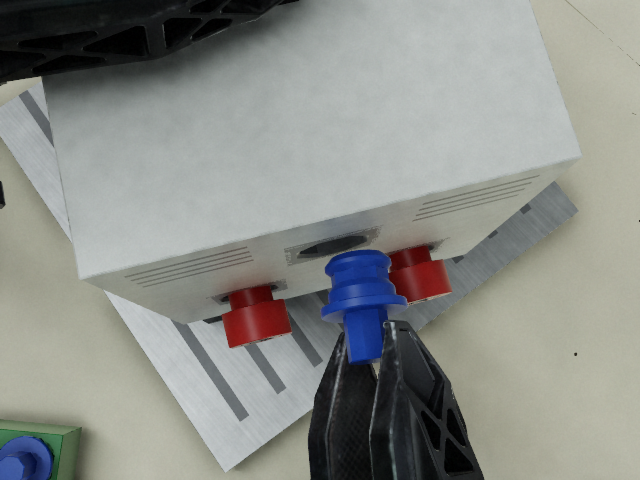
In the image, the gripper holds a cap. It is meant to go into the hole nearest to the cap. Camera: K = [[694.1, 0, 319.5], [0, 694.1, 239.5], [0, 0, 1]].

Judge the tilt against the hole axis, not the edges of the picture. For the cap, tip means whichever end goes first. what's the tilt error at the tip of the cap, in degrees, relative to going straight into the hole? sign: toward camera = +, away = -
-6°

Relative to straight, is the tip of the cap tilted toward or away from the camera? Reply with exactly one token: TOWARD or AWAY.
AWAY

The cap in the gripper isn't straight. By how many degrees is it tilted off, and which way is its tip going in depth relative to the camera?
6°, tip away from the camera

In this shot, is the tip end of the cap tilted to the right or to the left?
It's tilted to the right.

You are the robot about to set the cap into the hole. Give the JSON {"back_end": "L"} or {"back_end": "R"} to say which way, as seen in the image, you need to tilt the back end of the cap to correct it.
{"back_end": "R"}

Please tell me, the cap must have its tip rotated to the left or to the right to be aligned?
To the left.

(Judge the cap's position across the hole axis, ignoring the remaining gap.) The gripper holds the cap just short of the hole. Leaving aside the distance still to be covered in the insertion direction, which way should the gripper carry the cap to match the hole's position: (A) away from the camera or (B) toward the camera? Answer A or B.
A

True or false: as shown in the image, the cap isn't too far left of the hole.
True

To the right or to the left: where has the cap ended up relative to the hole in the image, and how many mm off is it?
To the right, 5.9 mm
